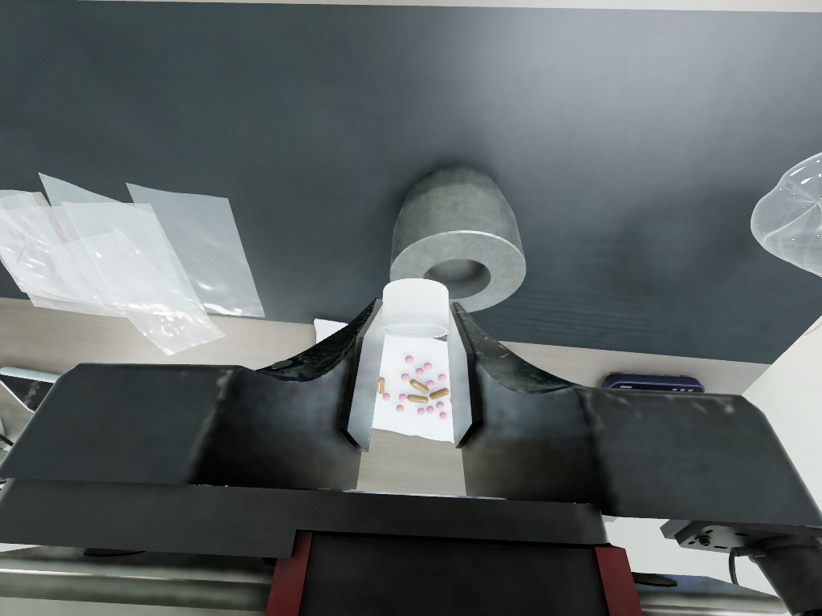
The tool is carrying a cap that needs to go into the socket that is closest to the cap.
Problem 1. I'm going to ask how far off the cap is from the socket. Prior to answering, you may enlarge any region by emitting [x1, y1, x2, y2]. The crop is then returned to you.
[240, 150, 510, 420]
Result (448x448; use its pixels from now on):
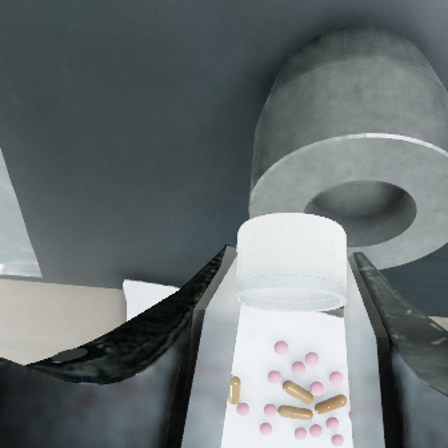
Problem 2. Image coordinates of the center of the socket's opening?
(358, 216)
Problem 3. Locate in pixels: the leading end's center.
(291, 231)
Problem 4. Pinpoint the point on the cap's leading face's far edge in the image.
(295, 249)
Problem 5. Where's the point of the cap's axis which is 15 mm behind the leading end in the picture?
(290, 280)
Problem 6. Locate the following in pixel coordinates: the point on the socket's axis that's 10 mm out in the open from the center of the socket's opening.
(360, 245)
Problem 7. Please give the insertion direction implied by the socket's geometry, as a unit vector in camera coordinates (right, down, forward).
[0.03, -0.85, 0.52]
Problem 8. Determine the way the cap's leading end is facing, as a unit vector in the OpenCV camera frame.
[0.04, -0.95, 0.30]
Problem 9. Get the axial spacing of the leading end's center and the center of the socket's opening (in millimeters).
4.4
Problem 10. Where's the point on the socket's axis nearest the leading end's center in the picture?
(359, 228)
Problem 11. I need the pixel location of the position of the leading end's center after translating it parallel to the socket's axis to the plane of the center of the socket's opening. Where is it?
(292, 219)
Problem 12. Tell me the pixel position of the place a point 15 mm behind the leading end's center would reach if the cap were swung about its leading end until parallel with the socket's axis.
(290, 275)
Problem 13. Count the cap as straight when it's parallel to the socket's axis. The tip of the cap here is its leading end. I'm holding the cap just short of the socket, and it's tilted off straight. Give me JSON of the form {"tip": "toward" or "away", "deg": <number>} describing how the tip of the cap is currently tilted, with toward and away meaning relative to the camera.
{"tip": "toward", "deg": 14}
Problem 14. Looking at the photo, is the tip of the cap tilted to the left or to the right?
To the right.
